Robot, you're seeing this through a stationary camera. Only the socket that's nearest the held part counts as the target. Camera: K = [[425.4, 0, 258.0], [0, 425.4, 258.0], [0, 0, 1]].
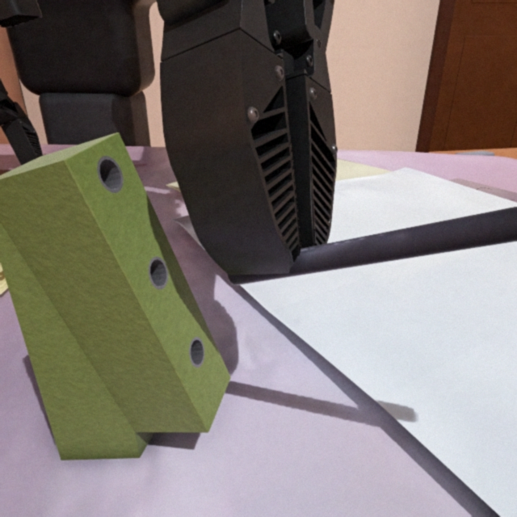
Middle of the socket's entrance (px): [158, 272]
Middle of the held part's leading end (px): [233, 273]
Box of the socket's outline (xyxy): [150, 259, 166, 286]
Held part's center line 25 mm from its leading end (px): [298, 262]
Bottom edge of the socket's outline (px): [160, 286]
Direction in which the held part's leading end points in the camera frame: [-0.83, 0.16, 0.54]
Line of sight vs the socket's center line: 55°
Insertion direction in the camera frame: [-0.92, 0.14, 0.36]
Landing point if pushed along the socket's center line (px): [172, 282]
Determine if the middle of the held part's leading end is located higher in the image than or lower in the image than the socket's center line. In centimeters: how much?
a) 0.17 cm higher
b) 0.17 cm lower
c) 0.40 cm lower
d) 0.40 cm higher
c
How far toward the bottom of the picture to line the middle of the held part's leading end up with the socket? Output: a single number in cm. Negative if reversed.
-0.40
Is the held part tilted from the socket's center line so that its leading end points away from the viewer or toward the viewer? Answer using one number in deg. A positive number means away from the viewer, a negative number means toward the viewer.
11
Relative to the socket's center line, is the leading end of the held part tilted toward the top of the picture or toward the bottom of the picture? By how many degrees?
2° down
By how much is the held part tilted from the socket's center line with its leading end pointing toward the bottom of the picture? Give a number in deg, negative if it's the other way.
2
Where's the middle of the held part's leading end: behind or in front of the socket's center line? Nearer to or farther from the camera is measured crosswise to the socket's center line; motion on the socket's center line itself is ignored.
Behind
